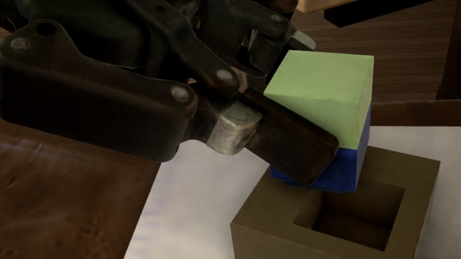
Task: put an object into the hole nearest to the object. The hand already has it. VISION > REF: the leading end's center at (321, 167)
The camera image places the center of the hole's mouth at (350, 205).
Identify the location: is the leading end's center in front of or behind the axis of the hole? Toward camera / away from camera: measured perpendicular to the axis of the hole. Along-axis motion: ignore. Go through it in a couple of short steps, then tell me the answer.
Leading end at (321, 167), hole at (350, 205)
Gap along the axis ≈ 1.4 mm
Pushed straight in, it lands at (321, 170)
Its miss has a component of 33.8 px away from the viewer
Scale that way ≈ 1.79 px/mm
Offset = 33.8 / 1.79 = 18.9 mm
=> Behind
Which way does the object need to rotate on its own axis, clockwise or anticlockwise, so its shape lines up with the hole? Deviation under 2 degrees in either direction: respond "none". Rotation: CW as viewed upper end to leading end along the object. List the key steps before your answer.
Across its leading end, its midline runs from (288, 162) to (355, 172)
Matched to the hole, that would run from (290, 160) to (354, 175)
So it's rolled about 7° anticlockwise
=> Clockwise
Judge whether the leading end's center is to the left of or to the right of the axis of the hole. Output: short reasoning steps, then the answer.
Leading end at (321, 167), hole at (350, 205)
Gap along the axis ≈ 1.4 mm
Pushed straight in, it lands at (321, 170)
Its miss has a component of 30.1 px to the left
Scale that way ≈ 2.67 px/mm
Offset = 30.1 / 2.67 = 11.3 mm
=> Left
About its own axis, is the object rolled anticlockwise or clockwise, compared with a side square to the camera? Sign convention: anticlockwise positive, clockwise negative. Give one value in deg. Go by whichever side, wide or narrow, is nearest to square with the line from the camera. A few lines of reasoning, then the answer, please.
Across its leading end, its midline runs from (288, 162) to (355, 172)
Square to the camera, that would run from (287, 167) to (355, 167)
So it's rolled about 13° clockwise
=> -13
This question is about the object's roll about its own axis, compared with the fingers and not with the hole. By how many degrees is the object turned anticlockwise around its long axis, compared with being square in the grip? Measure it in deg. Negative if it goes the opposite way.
6
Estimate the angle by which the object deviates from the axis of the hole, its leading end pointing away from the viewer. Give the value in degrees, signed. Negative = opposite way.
0
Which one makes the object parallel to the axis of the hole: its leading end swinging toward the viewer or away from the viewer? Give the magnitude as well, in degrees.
0 degrees
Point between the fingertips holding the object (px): (342, 136)
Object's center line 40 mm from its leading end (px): (320, 80)
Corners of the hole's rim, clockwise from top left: (322, 168), (405, 188), (384, 251), (292, 223)
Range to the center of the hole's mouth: 18.8 cm
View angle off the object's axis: 50 degrees
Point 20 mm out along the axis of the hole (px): (352, 164)
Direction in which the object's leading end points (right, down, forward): [0.11, 0.81, 0.58]
